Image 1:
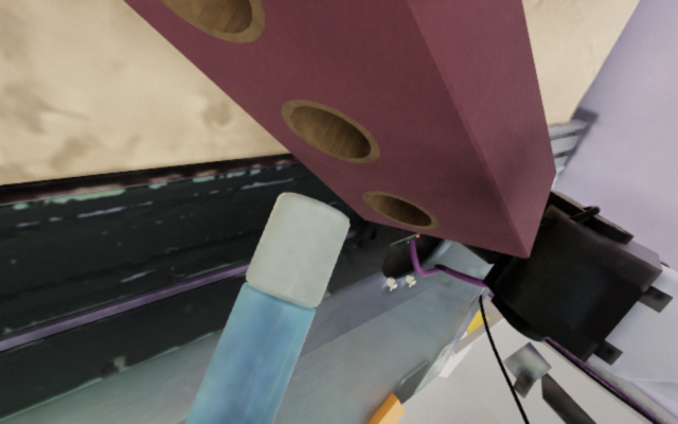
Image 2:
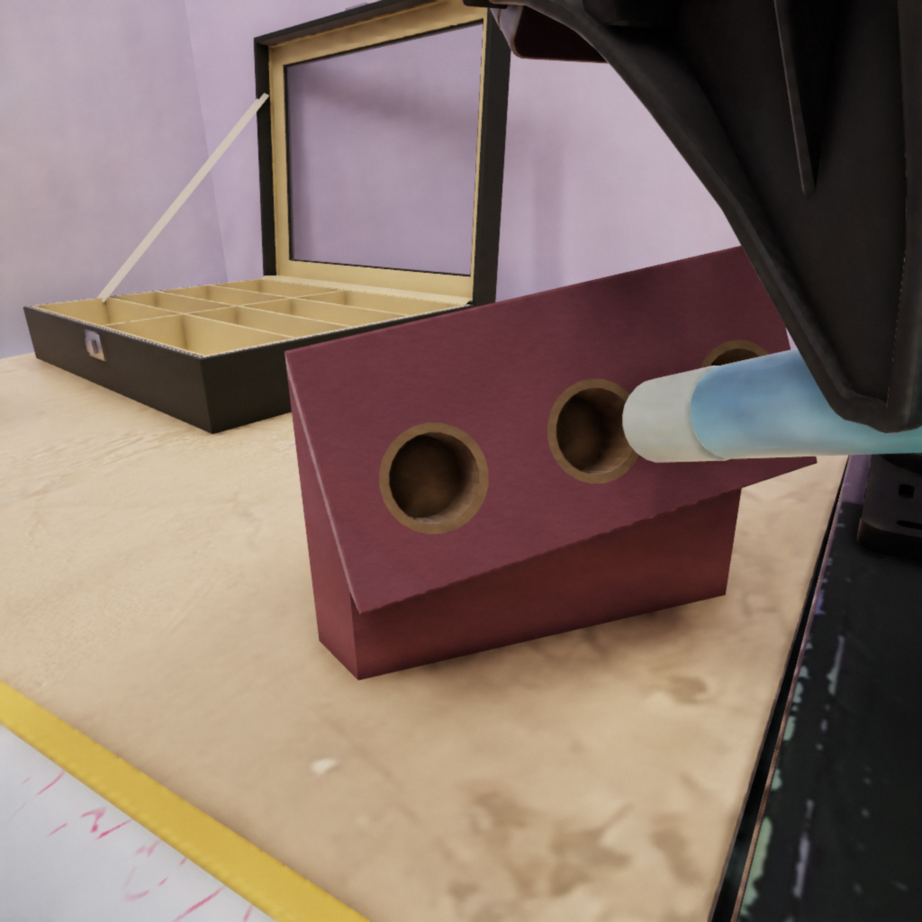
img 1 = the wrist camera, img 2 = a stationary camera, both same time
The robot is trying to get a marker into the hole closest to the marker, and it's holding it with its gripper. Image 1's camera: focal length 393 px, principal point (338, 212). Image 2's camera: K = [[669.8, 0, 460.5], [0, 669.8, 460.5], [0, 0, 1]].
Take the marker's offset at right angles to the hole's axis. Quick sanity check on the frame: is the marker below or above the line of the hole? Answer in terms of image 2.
Above
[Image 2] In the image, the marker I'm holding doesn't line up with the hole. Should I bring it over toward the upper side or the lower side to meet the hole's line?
lower
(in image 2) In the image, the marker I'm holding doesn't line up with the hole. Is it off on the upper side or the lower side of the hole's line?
upper
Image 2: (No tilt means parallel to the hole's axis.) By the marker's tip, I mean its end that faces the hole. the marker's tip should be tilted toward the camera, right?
no
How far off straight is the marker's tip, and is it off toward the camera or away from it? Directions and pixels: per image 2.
5.8°, toward the camera
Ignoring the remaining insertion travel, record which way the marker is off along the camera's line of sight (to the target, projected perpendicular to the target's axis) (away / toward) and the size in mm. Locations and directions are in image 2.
Away, 7.2 mm
